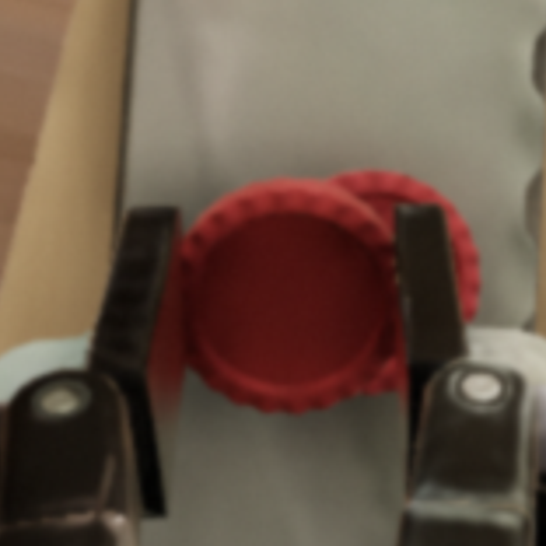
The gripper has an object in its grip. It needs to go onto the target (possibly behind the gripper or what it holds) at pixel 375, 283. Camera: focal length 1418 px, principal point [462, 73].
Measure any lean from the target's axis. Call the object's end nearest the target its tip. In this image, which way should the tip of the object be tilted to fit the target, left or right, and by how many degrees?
Left, 11 degrees
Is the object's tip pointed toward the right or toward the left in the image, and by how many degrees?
Toward the right, 11°
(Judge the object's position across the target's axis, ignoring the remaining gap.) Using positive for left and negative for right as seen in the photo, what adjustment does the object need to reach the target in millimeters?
-13.1 mm
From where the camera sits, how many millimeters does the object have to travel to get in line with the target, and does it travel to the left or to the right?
13.1 mm, to the right
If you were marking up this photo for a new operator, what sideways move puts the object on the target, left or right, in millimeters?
Right, 13.1 mm
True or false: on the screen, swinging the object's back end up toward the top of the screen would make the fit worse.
False
